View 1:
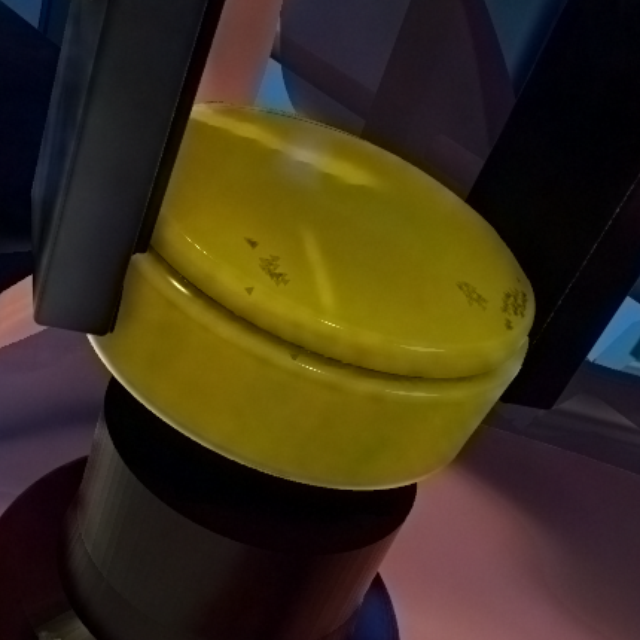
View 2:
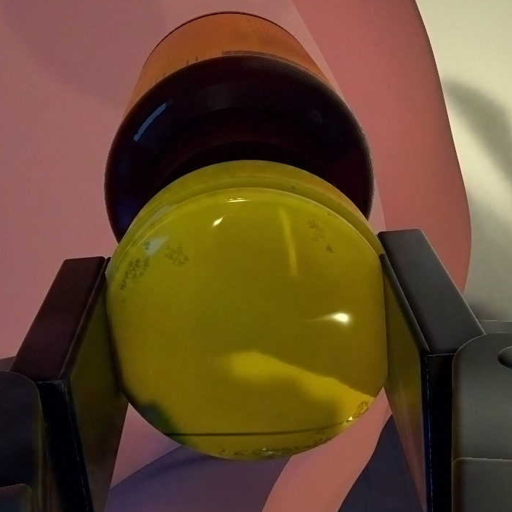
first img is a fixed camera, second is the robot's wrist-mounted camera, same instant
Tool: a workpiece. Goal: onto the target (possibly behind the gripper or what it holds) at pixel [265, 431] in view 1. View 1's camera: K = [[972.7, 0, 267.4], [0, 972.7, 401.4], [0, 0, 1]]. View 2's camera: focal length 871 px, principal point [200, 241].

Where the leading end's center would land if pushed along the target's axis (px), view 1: [258, 398]
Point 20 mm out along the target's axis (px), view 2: [252, 295]
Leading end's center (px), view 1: [281, 338]
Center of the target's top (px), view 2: [245, 242]
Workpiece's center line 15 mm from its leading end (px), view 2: [248, 337]
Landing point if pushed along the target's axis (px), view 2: [246, 273]
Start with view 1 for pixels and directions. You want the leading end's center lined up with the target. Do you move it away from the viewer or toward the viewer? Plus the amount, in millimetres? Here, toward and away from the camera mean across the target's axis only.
Toward, 4.8 mm
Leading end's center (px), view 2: [249, 293]
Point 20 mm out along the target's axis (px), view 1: [335, 258]
